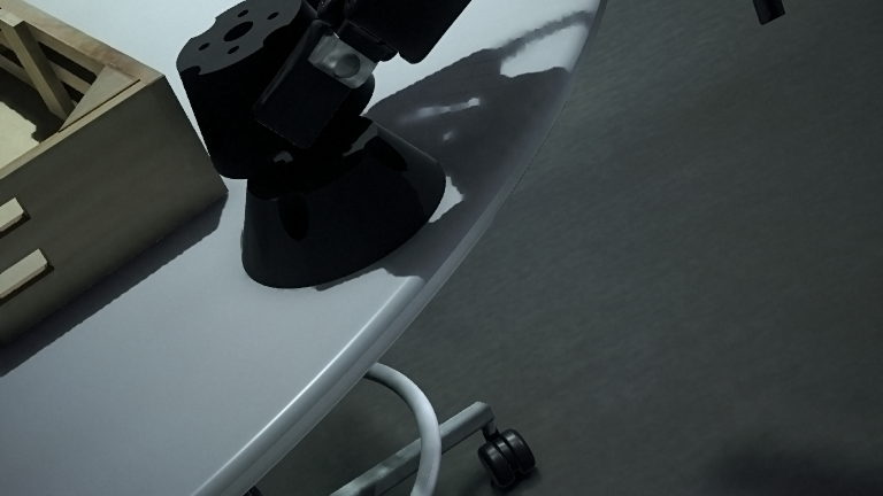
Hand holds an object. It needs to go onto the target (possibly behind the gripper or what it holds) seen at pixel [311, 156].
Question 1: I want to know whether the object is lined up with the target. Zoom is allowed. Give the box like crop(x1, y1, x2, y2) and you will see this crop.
crop(110, 0, 430, 320)
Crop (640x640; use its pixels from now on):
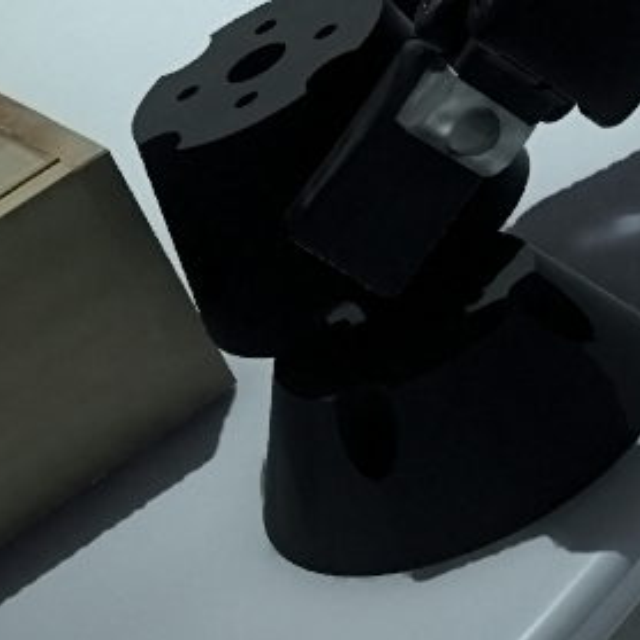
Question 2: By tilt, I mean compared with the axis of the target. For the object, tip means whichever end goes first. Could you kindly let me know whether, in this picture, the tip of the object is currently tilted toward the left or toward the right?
The tip is tilted toward the right.
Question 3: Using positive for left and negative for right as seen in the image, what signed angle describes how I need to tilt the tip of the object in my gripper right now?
4°
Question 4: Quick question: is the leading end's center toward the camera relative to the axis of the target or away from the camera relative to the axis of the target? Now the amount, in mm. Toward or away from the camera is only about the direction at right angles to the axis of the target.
25.8 mm away
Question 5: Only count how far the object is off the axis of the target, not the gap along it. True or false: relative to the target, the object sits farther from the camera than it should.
True
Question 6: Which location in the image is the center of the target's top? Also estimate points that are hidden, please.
x=403, y=313
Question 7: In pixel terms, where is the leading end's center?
x=366, y=240
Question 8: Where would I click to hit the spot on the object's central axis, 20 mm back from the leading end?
x=308, y=146
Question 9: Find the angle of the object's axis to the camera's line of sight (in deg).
66
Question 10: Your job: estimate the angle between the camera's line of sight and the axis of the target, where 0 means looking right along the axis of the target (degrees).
64
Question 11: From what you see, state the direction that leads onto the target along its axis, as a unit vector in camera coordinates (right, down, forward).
[0.38, 0.78, 0.50]
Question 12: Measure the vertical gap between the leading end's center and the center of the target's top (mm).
3.0
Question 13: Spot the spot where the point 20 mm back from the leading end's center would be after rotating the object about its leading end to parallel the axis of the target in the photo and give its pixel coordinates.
x=316, y=142
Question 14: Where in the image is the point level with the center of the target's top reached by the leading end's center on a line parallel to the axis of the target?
x=374, y=254
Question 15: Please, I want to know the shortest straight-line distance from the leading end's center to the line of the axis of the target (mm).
25.8
